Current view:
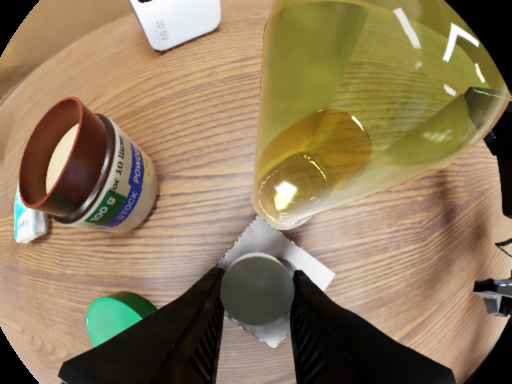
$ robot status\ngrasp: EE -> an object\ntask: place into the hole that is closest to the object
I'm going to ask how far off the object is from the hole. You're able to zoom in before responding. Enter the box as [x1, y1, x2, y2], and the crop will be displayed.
[200, 210, 340, 350]
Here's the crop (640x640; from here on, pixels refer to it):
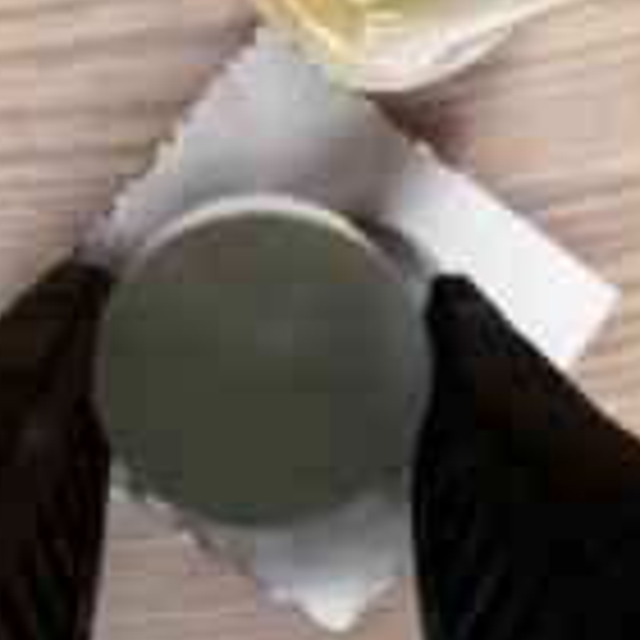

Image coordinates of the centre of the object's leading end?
(259, 336)

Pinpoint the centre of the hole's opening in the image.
(316, 357)

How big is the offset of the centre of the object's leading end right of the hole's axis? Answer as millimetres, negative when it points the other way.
-7

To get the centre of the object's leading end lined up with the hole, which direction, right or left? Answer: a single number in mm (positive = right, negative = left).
+7

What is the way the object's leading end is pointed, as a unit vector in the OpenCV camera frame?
[0.00, 0.25, 0.97]

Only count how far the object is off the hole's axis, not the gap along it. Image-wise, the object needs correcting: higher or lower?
Lower

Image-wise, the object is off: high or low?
High

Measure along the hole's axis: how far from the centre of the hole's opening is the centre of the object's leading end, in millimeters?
Unclear from nearly end-on: about 0 to 9 mm. A side view would help.

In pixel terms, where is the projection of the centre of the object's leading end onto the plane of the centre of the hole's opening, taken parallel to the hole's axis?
(259, 334)

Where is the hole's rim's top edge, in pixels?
(317, 206)
